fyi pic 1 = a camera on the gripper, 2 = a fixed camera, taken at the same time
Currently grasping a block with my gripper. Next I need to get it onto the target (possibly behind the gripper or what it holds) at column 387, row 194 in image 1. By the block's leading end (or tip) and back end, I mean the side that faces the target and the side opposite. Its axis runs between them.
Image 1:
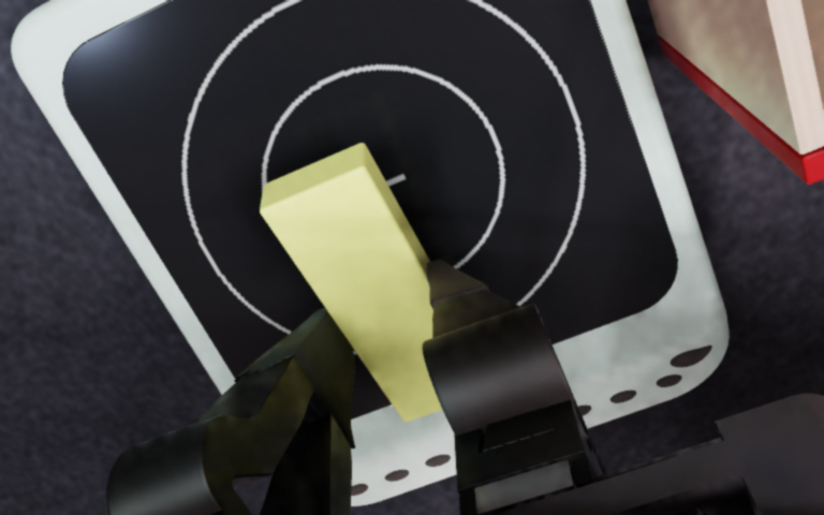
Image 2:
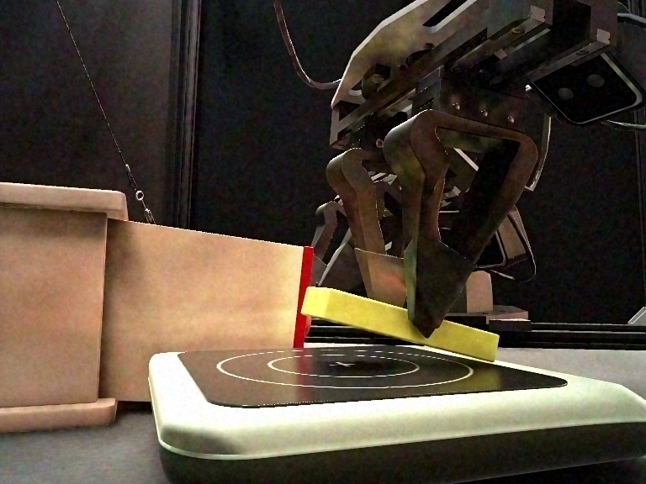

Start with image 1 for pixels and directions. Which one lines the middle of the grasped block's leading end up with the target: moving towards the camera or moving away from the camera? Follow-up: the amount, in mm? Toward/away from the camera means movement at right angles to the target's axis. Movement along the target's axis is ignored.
19.7 mm towards
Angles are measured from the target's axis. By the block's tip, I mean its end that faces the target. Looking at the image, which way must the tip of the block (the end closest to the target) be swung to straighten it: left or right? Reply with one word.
right
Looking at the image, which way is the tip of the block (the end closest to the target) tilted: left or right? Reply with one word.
left
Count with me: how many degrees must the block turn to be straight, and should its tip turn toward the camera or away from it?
13 degrees, away from the camera.
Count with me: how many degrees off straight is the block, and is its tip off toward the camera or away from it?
13 degrees, toward the camera.
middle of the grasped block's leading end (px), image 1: (385, 281)
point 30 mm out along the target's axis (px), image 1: (382, 239)
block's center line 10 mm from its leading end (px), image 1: (386, 307)
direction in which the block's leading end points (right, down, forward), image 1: [-0.06, -0.60, 0.80]
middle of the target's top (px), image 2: (349, 364)
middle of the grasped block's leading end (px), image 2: (397, 338)
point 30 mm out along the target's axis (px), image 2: (349, 290)
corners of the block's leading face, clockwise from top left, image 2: (299, 314), (322, 319), (495, 363), (457, 353)
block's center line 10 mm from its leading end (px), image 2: (403, 314)
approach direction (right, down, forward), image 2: [-0.01, 1.00, -0.10]
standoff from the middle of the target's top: 10.7 mm
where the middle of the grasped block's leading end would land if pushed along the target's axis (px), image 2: (397, 365)
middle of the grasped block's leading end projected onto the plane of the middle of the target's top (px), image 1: (386, 264)
